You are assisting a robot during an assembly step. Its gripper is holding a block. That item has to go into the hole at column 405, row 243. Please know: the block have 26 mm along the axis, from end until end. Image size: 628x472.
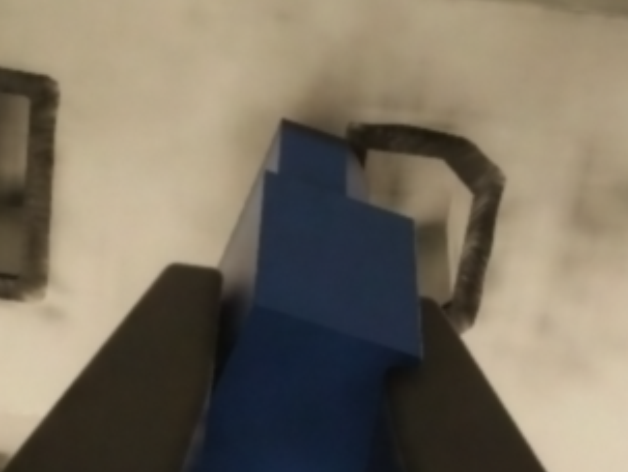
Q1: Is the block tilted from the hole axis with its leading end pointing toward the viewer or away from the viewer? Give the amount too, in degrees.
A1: 0 degrees

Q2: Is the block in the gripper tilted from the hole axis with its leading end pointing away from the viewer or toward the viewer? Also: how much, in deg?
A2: 0 degrees

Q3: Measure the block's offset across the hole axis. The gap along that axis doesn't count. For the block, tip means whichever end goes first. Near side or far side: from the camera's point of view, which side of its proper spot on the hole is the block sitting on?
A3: Near side

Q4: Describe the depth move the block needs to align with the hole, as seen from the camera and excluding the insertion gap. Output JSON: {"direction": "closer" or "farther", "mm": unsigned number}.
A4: {"direction": "farther", "mm": 5}

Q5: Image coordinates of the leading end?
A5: (295, 217)

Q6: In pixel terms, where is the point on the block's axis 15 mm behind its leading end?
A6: (289, 335)

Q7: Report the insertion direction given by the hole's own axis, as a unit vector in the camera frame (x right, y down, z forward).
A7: [0.09, -0.45, 0.89]

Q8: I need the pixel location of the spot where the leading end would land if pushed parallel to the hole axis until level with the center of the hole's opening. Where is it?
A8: (296, 194)
